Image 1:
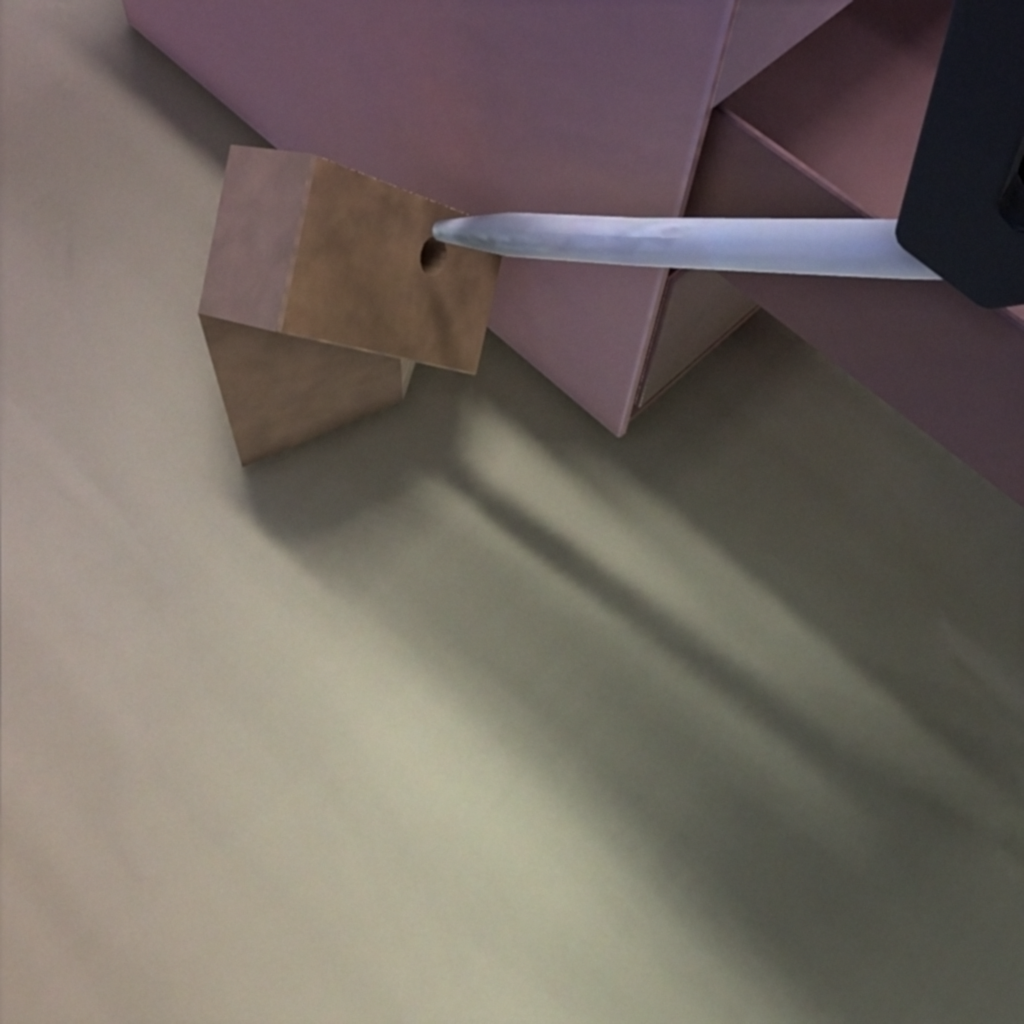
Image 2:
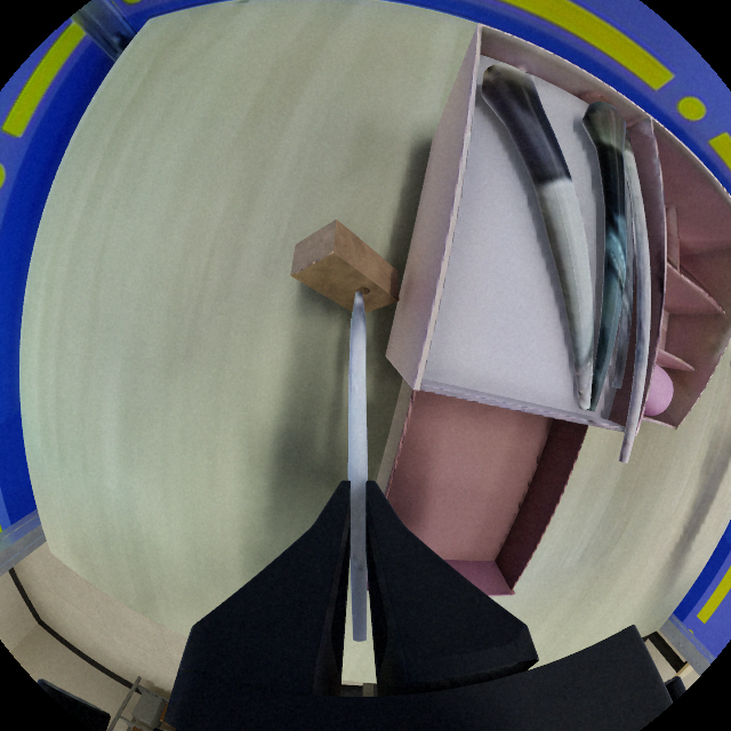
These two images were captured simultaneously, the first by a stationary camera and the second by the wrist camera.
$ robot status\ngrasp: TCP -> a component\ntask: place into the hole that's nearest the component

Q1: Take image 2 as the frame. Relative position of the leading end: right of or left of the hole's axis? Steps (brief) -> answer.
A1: Leading end at x=358, y=293, hole at x=363, y=291
Gap along the axis ≈ 6.6 mm
Pushed straight in, it lands at x=359, y=281
Its miss has a component of 4.2 px left
Scale that way ≈ 2.1 px/mm
Offset = 4.2 / 2.1 = 2.0 mm
=> left
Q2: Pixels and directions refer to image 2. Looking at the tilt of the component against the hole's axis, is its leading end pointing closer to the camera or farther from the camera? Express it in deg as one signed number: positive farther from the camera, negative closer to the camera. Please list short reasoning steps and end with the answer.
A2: Leading end at x=358, y=293
50 mm back along its center line: x=358, y=398
If it were straight, that would be at x=356, y=402
The difference has a component of 2.9 px closer to the camera
At about 0.58 px/mm, that's 2.9 / 0.58 = 5.0 mm
Its back end leans asin(5.0 / 50) = 6° that way, so its leading end points farther from the camera
=> 6
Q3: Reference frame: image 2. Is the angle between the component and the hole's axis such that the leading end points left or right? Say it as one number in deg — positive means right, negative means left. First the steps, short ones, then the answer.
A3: Leading end at x=358, y=293
50 mm back along its center line: x=358, y=398
If it were straight, that would be at x=356, y=402
The difference has a component of 1.4 px right
At about 2.58 px/mm, that's 1.4 / 2.58 = 0.5 mm
Its back end leans asin(0.5 / 50) = 1° that way, so its leading end points left
=> -1
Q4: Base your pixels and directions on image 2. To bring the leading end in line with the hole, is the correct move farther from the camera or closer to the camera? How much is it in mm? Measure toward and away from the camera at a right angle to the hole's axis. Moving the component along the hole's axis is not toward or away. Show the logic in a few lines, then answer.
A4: Image 2: leading end at x=358, y=293, hole at x=363, y=291
Image 1: leading end at x=439, y=230, hole at x=433, y=256
Let g be the gap along the axis, d the offset away from image 2's camera, and s the offset to the right in image 2
s ≈ -2.0 mm
In image 2 it looks 1.3 mm out along the axis: 0.84 g + 0.54 d = 1.3
In image 1 it looks -4.2 mm across the axis (down is positive): 0.71 d - 0.71 s = -4.2
Solving: g = 6.6 mm, d = -7.9 mm
=> farther, 7.9 mm
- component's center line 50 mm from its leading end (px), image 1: x=699, y=239
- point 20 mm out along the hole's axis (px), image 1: x=525, y=271
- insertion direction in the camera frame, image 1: [-0.78, -0.25, 0.58]
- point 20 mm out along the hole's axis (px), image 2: x=362, y=327
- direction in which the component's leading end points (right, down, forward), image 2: [0.00, -0.91, 0.42]
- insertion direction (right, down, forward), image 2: [0.01, -0.94, 0.33]
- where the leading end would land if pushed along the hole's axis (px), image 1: x=409, y=226
